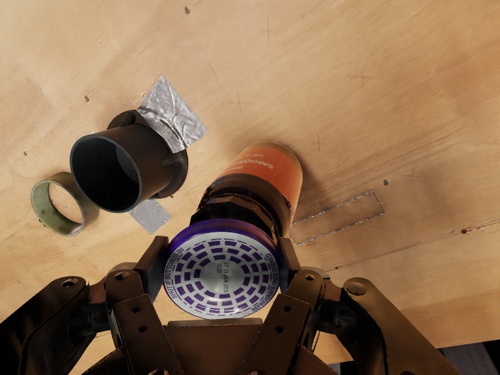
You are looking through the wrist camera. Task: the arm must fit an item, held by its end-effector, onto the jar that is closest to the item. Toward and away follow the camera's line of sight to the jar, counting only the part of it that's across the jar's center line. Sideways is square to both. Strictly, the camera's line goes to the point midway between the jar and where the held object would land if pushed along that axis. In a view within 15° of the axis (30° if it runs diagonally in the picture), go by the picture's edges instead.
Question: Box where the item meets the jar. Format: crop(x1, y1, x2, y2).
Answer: crop(130, 175, 330, 375)
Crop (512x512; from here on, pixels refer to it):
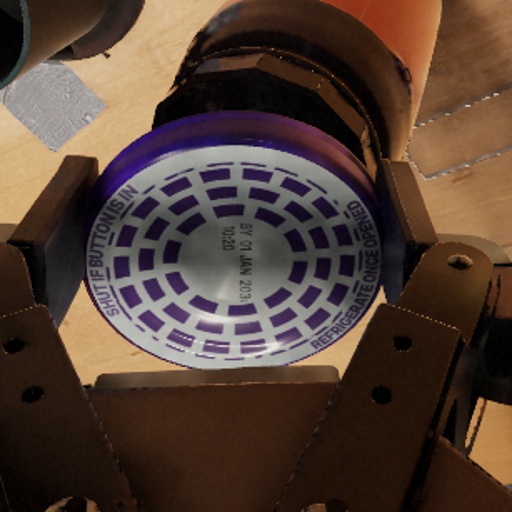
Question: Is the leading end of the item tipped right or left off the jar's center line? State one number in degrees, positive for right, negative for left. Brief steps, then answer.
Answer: Leading end at (237, 237)
10 mm back along its center line: (235, 269)
If it were straight, that would be at (221, 267)
The difference has a component of 13.7 px right
At about 4.73 px/mm, that's 13.7 / 4.73 = 2.9 mm
Its rear end leans asin(2.9 / 10) = 17° that way, so its leading end points left
=> -17
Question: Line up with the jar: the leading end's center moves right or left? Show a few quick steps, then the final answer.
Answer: Leading end at (237, 237), jar at (255, 173)
Gap along the axis ≈ 23.9 mm
Pushed straight on, it lands at (269, 176)
Its miss has a component of 13.1 px right
Scale that way ≈ 3.96 px/mm
Offset = 13.1 / 3.96 = 3.3 mm
=> Left
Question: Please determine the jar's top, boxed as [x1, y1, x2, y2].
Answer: [147, 68, 372, 267]
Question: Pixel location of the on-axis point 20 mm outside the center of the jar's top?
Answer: (228, 222)
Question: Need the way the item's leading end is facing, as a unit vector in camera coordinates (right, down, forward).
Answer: [-0.06, -0.43, 0.90]
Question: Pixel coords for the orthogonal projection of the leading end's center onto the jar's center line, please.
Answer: (221, 233)
